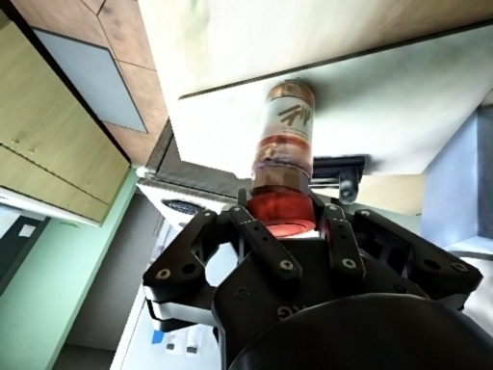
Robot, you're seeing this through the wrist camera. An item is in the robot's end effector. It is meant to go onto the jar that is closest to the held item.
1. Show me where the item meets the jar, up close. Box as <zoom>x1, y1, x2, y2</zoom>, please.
<zoom>230, 150, 330, 250</zoom>
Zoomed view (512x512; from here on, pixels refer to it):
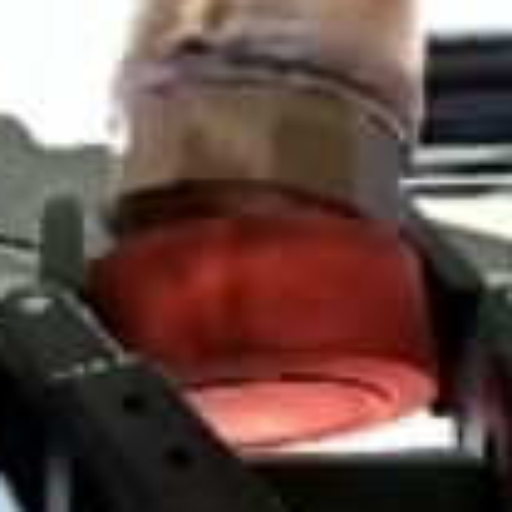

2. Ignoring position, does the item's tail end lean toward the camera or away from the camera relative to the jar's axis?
Toward

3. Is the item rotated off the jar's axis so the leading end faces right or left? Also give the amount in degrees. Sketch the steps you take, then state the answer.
Leading end at (240,289)
20 mm back along its center line: (255,413)
If it were straight, that would be at (226,413)
The difference has a component of 28.7 px right
At about 6.72 px/mm, that's 28.7 / 6.72 = 4.3 mm
Its tail end leans asin(4.3 / 20) = 12° that way, so its leading end points left
Final answer: Left, 12°
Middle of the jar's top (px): (245,246)
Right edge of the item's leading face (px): (414,277)
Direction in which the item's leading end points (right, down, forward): [-0.03, -0.87, 0.48]
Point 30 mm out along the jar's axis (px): (224,432)
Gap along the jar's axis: 6.9 mm
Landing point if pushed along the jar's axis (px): (244,249)
